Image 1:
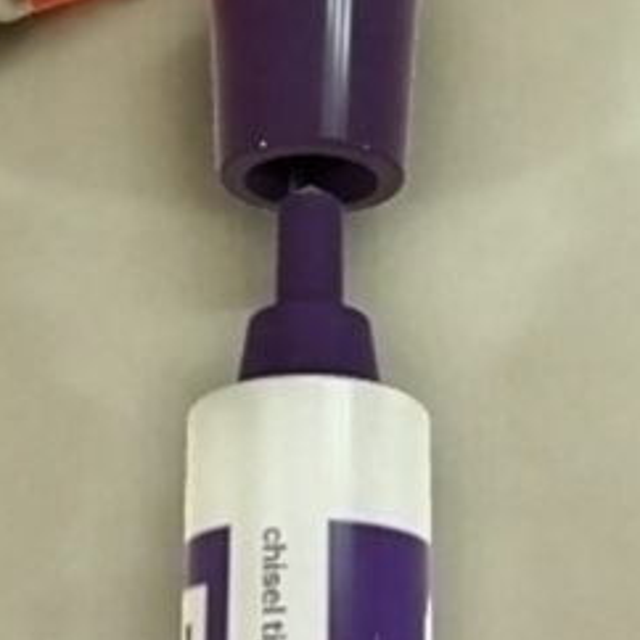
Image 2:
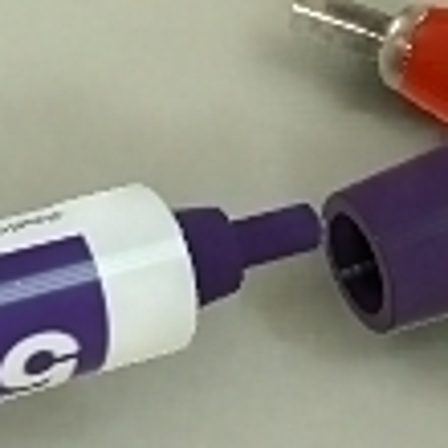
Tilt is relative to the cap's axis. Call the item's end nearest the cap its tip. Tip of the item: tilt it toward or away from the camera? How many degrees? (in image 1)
Toward, 7°
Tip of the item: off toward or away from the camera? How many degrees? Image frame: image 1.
Away, 7°
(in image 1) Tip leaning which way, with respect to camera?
Away from the camera.
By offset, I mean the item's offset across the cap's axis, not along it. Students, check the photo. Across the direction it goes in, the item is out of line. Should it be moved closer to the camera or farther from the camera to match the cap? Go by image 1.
Farther
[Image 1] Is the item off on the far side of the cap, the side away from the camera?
No
